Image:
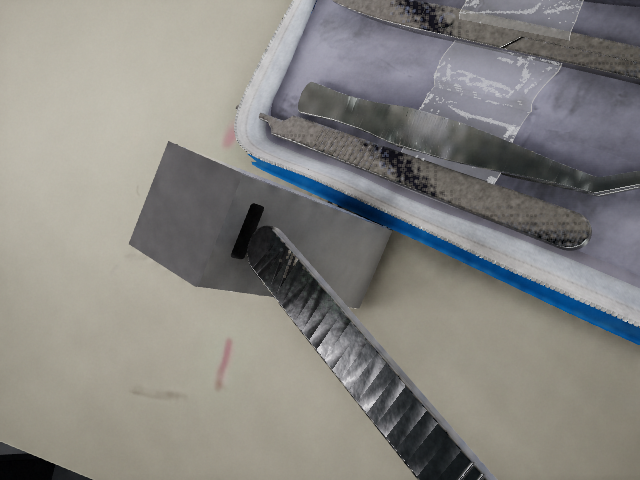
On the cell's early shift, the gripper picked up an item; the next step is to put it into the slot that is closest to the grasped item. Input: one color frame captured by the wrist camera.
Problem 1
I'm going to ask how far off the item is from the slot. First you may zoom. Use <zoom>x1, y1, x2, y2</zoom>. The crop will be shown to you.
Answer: <zoom>190, 140, 450, 400</zoom>
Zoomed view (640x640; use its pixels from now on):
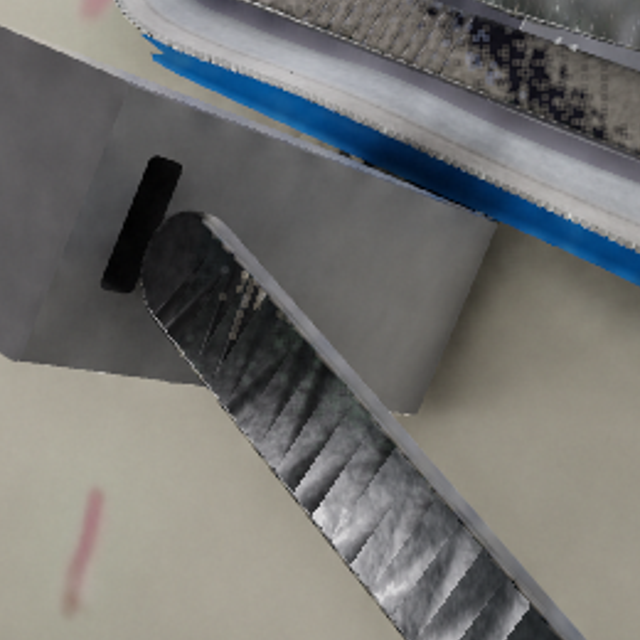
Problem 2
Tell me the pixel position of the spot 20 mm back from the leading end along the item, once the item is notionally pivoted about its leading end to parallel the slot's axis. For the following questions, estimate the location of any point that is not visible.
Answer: (338, 329)
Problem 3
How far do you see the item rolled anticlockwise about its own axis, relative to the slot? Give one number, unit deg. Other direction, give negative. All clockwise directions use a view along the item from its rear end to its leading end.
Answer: +3
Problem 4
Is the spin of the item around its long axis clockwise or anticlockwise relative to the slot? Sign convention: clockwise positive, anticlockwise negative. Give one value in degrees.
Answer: -3
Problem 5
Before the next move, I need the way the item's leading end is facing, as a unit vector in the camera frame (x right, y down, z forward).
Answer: [-0.53, -0.56, 0.63]
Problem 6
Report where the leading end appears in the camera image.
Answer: (159, 236)
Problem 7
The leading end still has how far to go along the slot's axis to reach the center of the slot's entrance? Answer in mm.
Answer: 2.2 mm
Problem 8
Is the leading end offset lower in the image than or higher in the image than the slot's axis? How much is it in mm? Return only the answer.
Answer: Lower, 0.1 mm
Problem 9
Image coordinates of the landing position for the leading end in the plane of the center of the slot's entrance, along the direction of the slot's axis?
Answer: (141, 227)
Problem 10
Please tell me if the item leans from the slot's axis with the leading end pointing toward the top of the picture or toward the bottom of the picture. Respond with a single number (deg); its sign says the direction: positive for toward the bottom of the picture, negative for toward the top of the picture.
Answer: -16
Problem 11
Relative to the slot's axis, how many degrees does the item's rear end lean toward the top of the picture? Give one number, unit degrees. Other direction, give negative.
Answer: -16
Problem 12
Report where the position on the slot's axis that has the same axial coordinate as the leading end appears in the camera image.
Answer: (159, 235)
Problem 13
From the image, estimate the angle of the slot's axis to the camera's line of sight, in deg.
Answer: 48°
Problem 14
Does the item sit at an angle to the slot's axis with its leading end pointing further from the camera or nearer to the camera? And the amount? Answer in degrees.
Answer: Further, 5°
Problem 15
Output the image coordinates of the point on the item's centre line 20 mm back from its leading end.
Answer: (284, 386)
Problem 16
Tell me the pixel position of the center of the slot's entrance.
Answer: (142, 225)
